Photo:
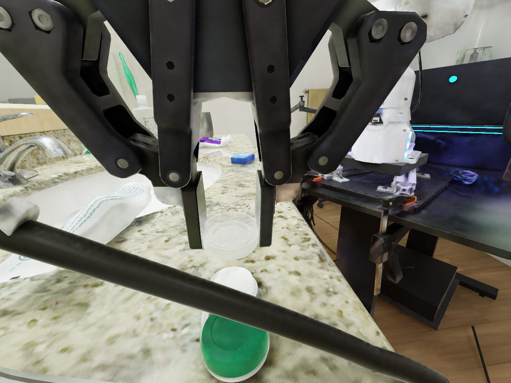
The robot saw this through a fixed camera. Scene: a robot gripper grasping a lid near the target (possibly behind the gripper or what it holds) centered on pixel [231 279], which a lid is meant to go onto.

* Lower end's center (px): (231, 238)
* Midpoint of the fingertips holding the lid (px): (231, 237)
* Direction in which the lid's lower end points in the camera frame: [-0.04, 0.86, 0.50]
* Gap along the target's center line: 31.2 mm
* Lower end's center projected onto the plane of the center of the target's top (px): (235, 282)
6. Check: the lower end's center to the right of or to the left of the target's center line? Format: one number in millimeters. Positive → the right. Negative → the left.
+2.2
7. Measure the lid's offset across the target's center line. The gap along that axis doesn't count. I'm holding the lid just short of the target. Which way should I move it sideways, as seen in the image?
Left.
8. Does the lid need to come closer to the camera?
No.
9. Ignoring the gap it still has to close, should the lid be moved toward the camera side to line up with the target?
No
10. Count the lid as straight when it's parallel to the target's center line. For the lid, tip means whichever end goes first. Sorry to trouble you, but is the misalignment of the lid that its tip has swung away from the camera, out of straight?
Yes
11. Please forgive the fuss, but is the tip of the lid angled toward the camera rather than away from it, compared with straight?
No
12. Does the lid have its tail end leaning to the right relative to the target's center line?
Yes
